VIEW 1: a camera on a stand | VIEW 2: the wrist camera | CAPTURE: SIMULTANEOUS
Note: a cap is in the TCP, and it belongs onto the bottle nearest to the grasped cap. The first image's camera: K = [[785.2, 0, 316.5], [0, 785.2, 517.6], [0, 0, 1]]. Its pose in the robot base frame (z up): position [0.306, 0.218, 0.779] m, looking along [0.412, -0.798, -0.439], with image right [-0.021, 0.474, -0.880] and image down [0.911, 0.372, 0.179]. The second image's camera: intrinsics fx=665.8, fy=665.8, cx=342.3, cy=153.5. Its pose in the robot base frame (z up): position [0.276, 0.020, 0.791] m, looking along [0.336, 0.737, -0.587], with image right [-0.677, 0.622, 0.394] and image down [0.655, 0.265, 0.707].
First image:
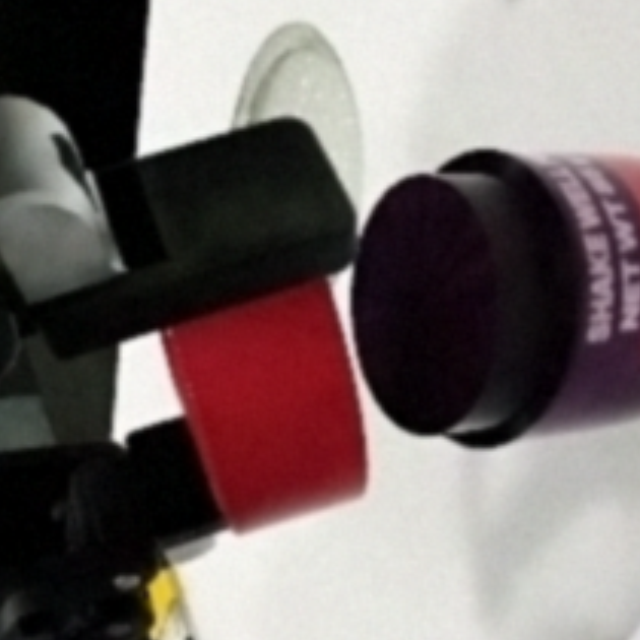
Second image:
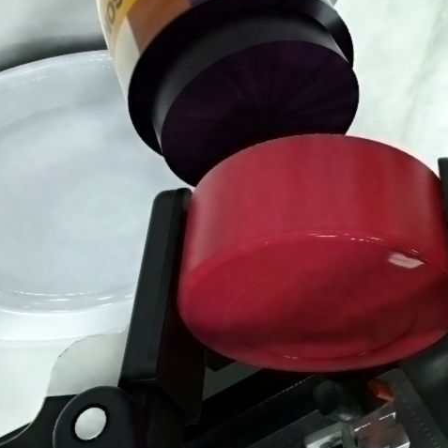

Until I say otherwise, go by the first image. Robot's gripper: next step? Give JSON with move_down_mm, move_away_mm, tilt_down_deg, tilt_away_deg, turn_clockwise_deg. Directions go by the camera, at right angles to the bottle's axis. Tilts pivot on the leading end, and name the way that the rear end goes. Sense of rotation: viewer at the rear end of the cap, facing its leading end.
{"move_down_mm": -3.1, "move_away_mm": 5.8, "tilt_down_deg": -11, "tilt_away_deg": -18, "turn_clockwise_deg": 0}
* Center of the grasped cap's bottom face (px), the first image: (312, 340)
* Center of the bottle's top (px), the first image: (414, 311)
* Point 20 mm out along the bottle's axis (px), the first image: (308, 319)
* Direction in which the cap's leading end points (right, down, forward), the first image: [0.95, -0.30, 0.10]
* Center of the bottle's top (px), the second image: (265, 124)
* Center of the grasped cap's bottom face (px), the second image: (320, 220)
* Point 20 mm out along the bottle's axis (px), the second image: (300, 197)
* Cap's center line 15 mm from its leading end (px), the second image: (321, 290)
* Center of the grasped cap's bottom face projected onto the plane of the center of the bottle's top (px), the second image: (280, 138)
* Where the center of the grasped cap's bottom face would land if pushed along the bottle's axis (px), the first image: (435, 329)
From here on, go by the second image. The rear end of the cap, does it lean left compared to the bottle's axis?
Yes
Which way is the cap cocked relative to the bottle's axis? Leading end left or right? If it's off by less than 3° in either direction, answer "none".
Right
